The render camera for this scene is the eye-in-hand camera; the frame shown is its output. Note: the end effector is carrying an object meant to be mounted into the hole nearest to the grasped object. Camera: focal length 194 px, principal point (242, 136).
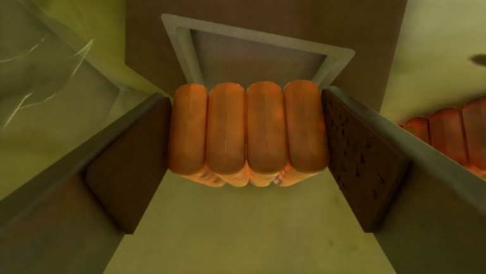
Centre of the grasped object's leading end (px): (247, 114)
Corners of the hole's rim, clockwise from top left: (173, 25), (339, 57), (289, 124), (202, 107)
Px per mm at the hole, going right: 1.7
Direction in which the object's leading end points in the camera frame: [-0.01, -0.95, 0.31]
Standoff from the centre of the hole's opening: 12.7 mm
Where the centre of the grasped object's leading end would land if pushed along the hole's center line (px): (251, 95)
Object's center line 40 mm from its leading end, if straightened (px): (233, 180)
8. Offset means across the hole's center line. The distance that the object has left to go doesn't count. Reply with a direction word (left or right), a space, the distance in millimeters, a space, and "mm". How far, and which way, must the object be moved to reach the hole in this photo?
left 1.9 mm
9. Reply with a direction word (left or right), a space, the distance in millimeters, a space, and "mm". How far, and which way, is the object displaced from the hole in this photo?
right 1.9 mm
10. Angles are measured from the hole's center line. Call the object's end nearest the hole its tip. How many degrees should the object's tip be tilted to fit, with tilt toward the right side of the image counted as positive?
12°
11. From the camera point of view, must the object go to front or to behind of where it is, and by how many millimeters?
To front, 5.7 mm
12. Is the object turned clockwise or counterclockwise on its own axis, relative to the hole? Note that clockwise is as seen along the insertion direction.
Counterclockwise
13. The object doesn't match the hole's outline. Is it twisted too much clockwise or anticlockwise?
anticlockwise
